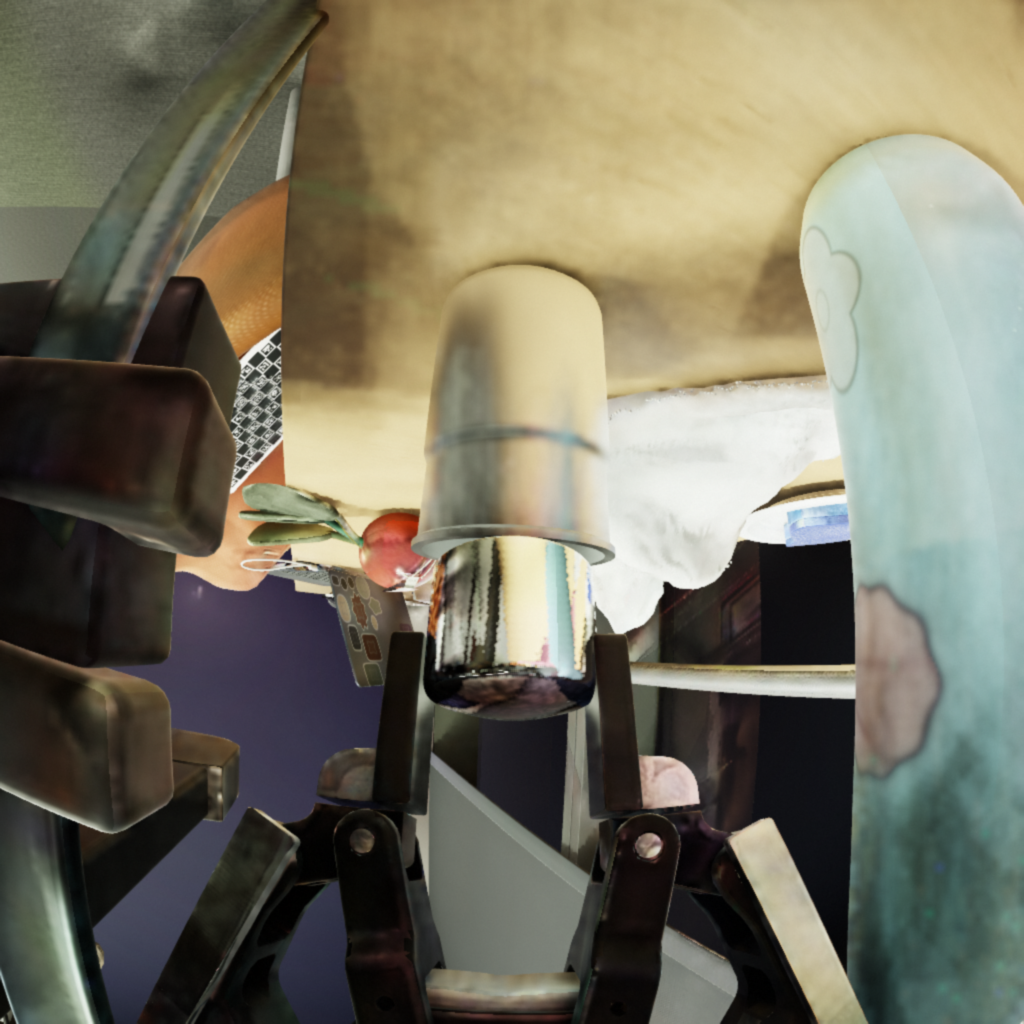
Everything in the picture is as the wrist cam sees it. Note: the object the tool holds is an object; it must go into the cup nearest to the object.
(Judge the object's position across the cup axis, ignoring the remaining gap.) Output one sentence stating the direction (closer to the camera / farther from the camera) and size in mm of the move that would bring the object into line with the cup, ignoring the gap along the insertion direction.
Move it 23.7 mm farther from the camera.
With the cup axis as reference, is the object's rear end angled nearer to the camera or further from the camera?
nearer
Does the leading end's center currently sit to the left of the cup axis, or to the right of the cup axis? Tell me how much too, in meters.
right, 0.0002 m
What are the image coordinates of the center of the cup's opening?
[513, 553]
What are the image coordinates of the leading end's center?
[512, 577]
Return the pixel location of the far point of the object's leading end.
[511, 610]
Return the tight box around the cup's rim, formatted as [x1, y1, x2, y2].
[421, 535, 604, 566]
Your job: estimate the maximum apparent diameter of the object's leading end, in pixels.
159 px
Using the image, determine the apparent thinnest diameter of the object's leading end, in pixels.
78 px
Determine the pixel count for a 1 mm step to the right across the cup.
3.5
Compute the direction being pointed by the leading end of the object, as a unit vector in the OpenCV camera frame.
[0.03, -0.81, 0.59]
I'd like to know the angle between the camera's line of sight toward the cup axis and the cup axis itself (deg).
81 degrees
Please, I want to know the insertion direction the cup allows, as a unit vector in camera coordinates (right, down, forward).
[0.04, -0.97, 0.24]
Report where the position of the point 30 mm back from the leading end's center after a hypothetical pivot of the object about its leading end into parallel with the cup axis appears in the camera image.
[507, 704]
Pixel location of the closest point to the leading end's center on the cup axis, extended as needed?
[511, 586]
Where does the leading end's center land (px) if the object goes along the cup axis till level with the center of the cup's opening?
[514, 538]
